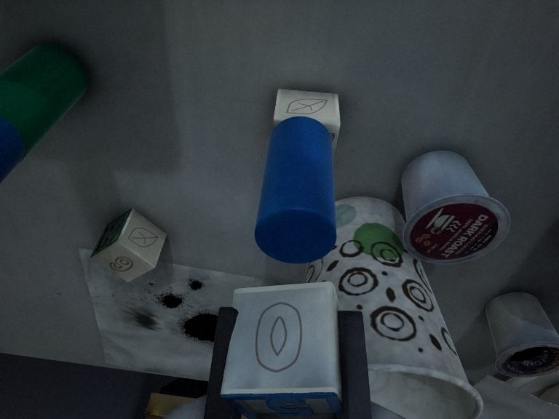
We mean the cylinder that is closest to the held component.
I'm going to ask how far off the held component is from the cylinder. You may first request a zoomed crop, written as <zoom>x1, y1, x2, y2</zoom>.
<zoom>170, 89, 500, 419</zoom>
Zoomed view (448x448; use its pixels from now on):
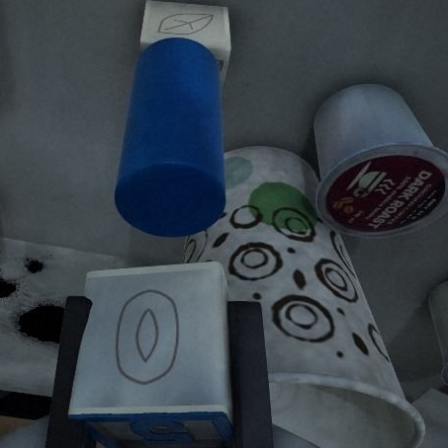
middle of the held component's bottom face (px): [166, 296]
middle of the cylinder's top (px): [169, 202]
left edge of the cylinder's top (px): [113, 199]
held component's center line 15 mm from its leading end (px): [164, 362]
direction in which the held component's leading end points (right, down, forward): [0.05, -0.78, 0.62]
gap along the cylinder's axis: 0.0264 m
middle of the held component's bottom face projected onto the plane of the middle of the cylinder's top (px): [170, 210]
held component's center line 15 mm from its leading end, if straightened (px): [163, 357]
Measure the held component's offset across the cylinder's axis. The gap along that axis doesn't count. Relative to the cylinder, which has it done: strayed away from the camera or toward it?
away
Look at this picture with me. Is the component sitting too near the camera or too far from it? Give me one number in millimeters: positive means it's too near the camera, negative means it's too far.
-2.9 mm
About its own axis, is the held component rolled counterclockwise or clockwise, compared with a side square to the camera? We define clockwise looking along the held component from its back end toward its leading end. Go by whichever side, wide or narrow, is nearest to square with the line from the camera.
counterclockwise
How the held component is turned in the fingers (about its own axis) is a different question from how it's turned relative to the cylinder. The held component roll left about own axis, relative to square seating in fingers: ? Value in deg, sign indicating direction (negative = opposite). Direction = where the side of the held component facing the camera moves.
12
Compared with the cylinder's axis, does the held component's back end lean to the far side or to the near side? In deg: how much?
far side, 9°
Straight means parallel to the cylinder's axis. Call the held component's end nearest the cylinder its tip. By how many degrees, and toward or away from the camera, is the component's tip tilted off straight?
9 degrees, toward the camera.
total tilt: 9°
